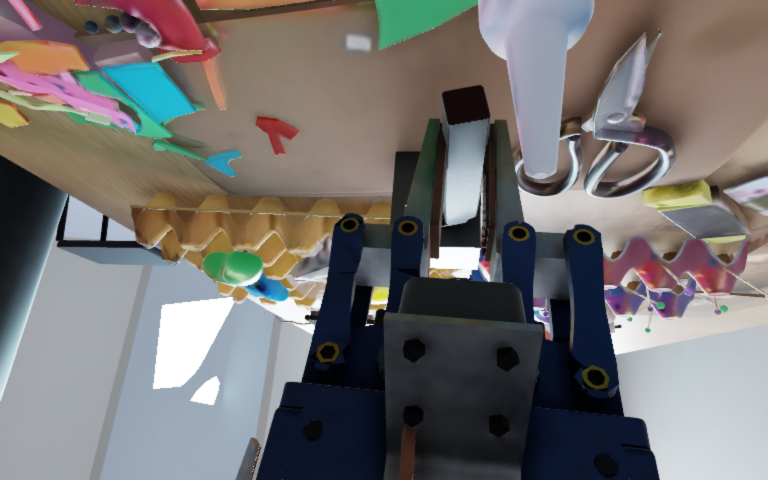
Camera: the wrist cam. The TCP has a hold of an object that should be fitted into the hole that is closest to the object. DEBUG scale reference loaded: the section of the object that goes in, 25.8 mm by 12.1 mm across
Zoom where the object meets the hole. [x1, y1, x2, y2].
[410, 120, 580, 290]
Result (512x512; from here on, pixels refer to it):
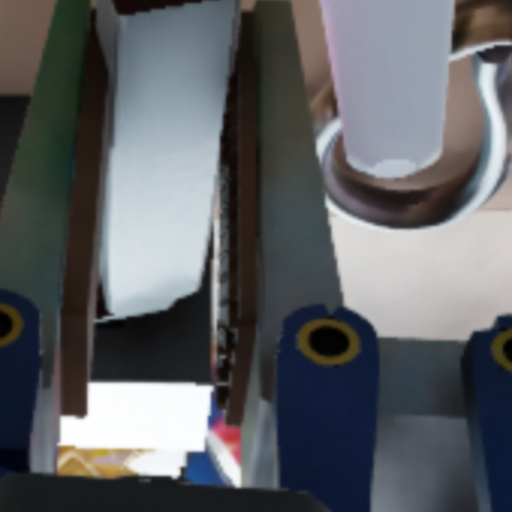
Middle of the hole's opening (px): [53, 292]
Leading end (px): [129, 289]
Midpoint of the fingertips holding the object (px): [167, 77]
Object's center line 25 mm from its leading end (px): [131, 250]
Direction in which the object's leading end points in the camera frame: [0.13, 0.23, 0.96]
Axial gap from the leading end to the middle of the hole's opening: 3.0 mm
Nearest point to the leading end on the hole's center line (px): [52, 286]
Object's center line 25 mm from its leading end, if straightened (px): [127, 236]
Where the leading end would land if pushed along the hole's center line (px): [129, 294]
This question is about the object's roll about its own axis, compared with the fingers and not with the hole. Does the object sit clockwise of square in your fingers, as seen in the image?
No
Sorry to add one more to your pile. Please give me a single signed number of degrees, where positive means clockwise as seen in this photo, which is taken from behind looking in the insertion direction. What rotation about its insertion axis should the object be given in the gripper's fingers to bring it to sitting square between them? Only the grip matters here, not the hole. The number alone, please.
15
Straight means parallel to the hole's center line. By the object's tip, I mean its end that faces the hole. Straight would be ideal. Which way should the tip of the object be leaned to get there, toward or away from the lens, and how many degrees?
Toward the lens, 6°
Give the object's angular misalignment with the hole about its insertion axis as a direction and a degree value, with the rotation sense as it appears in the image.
anticlockwise 13 deg
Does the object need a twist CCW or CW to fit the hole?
It needs a 13° twist CW.
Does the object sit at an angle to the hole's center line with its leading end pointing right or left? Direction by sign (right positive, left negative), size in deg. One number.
-1
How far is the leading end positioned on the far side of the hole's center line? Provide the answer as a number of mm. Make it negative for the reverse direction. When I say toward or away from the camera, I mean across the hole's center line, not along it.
-2.2
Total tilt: 6°
